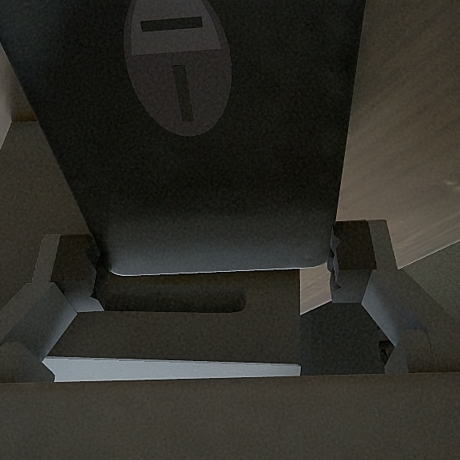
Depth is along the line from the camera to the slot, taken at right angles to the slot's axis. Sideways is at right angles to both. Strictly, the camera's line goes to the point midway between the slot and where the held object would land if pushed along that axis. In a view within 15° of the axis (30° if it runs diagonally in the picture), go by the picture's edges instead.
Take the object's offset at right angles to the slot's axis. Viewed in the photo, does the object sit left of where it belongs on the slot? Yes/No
No
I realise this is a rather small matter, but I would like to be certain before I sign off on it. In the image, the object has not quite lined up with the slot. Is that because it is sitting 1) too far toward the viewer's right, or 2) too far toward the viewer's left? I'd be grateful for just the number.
1
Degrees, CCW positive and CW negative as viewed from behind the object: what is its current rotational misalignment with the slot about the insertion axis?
4°
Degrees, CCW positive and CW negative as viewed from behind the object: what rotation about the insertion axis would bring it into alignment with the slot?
-4°
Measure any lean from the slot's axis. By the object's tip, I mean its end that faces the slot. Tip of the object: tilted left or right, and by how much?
Left by 3°
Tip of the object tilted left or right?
Left
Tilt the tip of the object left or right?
Right
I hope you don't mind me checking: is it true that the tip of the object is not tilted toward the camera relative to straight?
No
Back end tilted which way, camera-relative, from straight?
Away from the camera.
